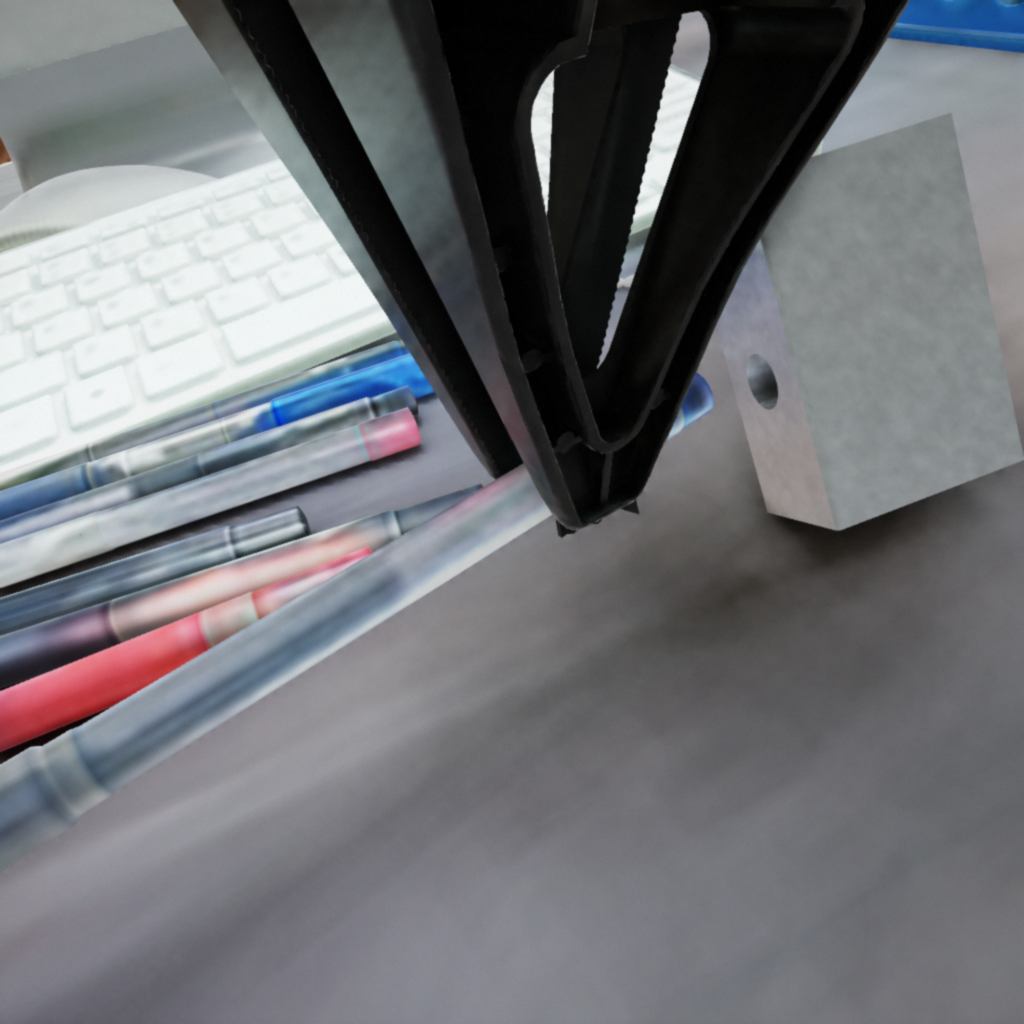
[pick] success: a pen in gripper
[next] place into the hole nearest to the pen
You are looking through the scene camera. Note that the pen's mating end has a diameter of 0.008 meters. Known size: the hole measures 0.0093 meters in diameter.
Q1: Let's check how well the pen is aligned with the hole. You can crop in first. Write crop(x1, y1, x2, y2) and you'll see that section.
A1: crop(670, 300, 820, 450)
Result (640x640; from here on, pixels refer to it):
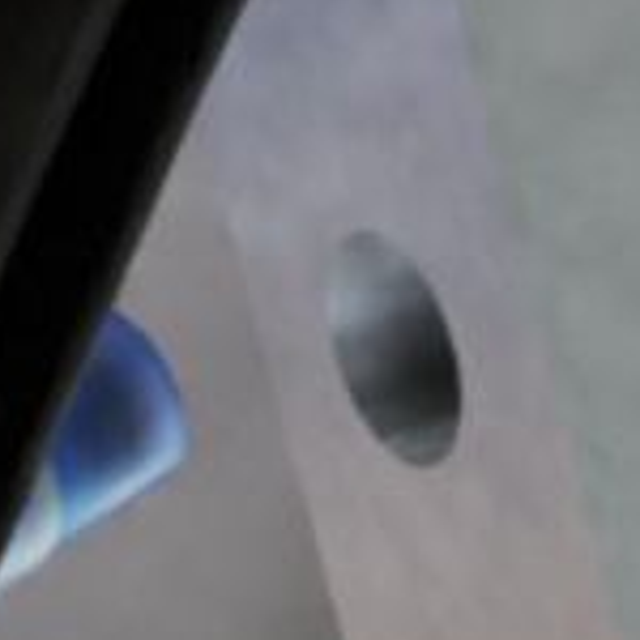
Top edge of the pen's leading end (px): (71, 296)

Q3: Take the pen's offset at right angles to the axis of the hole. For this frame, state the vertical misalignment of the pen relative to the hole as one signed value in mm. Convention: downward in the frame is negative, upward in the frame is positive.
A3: +2 mm

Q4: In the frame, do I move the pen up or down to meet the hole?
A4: down
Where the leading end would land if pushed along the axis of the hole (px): (395, 291)

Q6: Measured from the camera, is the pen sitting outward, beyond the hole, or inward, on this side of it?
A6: Inward
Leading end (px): (117, 388)
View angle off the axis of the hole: 64 degrees
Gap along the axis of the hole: 11 mm
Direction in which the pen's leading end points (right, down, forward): [0.79, -0.49, 0.36]
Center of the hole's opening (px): (391, 349)

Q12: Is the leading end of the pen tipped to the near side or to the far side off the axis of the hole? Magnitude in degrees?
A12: 15 degrees to the far side

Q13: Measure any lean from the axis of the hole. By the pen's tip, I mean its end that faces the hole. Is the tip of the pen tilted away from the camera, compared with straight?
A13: Yes
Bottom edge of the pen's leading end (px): (164, 480)

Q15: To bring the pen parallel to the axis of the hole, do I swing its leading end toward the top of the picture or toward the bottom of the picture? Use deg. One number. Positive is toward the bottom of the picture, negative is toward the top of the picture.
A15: 10

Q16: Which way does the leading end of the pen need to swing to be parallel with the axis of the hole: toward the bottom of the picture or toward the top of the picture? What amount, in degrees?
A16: 10 degrees down
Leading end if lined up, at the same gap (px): (118, 446)
